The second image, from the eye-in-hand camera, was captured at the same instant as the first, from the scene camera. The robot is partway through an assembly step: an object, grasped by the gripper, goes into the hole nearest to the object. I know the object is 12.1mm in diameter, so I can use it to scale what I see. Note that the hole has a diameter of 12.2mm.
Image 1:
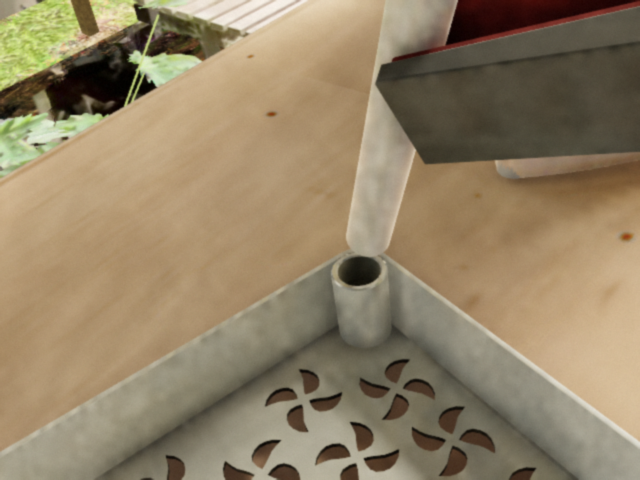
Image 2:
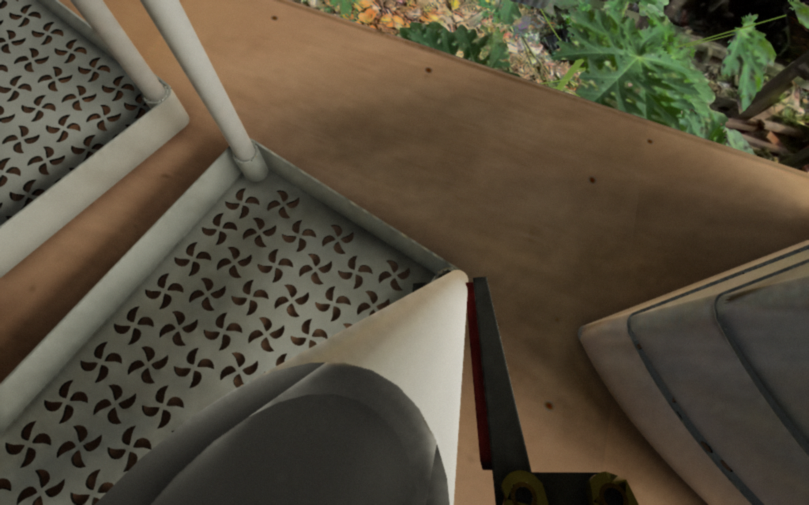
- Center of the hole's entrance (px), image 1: [359, 269]
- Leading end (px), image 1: [367, 238]
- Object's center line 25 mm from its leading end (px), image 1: [379, 187]
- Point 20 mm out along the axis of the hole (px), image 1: [353, 215]
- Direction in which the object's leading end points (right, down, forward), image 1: [-0.05, 0.49, 0.87]
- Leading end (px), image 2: [457, 280]
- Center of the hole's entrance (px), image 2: [448, 280]
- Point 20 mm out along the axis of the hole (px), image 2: [456, 271]
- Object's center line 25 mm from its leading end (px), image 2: [455, 283]
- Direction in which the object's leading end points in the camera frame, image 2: [0.17, 0.02, 0.98]
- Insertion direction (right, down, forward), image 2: [-0.10, 0.30, 0.95]
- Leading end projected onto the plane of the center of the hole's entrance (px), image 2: [453, 284]
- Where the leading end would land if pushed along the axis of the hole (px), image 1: [370, 265]
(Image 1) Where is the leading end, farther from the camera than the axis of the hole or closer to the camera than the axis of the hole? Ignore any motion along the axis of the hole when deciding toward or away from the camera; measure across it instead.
Farther
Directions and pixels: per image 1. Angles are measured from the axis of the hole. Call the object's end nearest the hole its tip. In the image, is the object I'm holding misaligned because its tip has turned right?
No
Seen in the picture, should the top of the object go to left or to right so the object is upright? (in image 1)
left
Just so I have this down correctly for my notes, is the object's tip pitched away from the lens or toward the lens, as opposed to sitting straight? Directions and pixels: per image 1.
Away
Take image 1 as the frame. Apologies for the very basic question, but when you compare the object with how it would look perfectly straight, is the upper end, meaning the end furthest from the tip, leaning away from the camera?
No
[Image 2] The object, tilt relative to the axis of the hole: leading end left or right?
Right
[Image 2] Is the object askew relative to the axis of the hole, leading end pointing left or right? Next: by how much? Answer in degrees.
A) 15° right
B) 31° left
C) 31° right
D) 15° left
A
